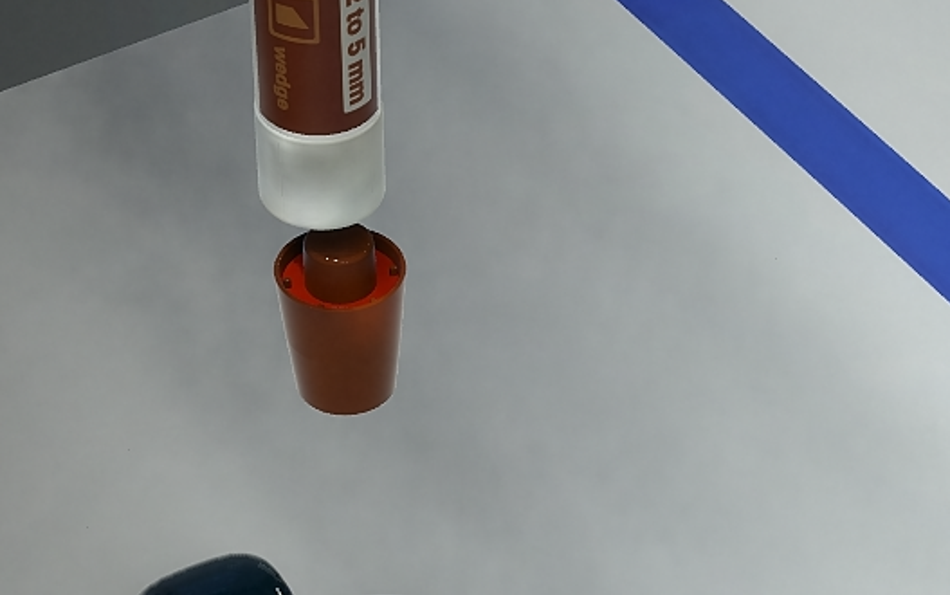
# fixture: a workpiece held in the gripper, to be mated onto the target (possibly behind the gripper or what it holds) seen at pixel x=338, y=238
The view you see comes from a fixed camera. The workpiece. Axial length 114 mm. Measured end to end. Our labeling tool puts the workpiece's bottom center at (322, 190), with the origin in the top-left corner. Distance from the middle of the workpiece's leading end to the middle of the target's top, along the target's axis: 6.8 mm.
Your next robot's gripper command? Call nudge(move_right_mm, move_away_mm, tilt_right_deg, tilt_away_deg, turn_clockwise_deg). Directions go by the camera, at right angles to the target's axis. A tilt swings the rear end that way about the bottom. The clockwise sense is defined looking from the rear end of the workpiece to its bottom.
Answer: nudge(1.9, -2.8, -1, 1, 0)
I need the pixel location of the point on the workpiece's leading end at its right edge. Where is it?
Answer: (385, 188)
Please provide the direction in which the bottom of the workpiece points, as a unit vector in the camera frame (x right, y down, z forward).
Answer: [-0.08, 0.70, 0.71]
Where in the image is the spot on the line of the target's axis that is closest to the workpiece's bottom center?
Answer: (336, 202)
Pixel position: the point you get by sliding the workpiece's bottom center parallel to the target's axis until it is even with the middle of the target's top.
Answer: (324, 227)
